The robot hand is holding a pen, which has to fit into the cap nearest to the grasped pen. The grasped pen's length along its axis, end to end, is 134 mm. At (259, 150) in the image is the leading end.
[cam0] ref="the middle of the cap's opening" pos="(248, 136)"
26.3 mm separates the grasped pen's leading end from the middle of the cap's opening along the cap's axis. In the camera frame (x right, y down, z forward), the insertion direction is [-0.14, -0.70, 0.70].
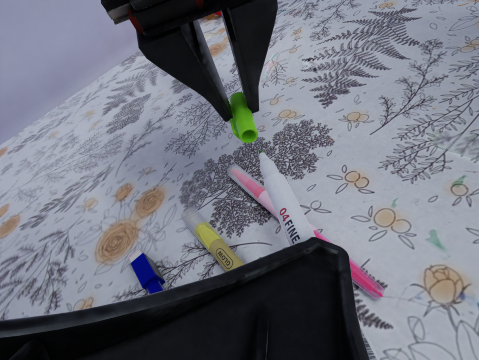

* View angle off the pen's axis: 41°
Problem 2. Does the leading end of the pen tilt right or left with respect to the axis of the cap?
Left
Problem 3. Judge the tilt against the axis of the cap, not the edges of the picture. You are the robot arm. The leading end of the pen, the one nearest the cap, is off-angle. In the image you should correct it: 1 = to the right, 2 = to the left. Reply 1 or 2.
1
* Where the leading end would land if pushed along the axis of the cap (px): (251, 121)
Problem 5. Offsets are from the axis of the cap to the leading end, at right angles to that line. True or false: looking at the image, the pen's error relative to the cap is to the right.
True
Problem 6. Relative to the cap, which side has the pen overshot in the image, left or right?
Right
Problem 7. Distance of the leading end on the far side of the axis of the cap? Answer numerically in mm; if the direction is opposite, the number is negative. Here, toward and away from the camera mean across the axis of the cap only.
-9.3
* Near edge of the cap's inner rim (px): (247, 130)
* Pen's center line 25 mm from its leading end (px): (275, 183)
